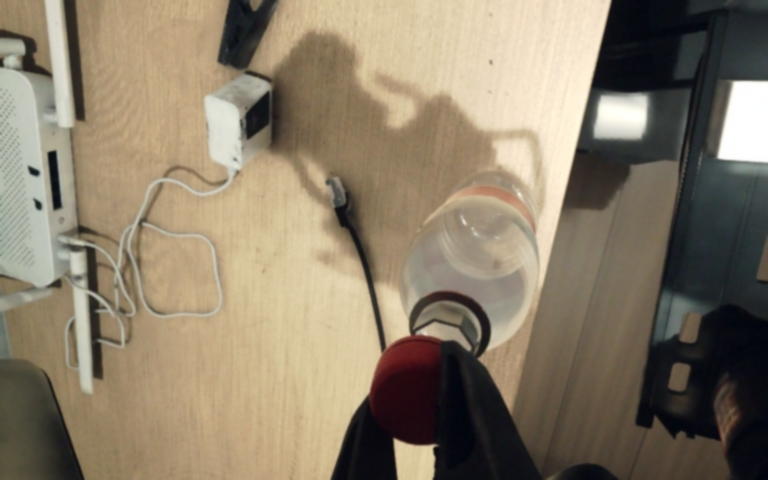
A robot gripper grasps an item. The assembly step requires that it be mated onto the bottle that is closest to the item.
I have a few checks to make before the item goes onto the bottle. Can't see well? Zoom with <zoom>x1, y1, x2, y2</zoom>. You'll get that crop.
<zoom>330, 240, 550, 460</zoom>
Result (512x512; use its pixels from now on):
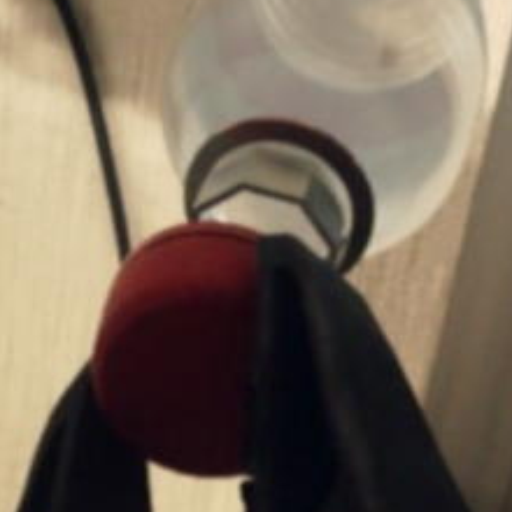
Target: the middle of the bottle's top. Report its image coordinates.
(258, 254)
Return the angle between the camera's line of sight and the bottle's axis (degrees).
32.2
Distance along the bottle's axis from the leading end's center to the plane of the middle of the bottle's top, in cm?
2.51 cm
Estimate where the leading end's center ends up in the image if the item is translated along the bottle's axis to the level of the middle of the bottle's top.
(251, 231)
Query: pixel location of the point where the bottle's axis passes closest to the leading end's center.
(224, 343)
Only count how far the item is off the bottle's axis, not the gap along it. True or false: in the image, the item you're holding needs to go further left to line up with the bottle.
False
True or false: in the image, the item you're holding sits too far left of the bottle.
True
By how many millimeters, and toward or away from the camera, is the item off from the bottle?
3.4 mm toward the camera.
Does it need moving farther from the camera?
Yes.
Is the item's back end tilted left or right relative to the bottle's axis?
right
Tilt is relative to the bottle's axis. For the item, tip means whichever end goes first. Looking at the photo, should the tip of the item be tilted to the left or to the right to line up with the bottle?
To the right.
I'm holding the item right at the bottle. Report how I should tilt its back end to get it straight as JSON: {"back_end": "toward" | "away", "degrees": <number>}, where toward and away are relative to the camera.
{"back_end": "away", "degrees": 3.1}
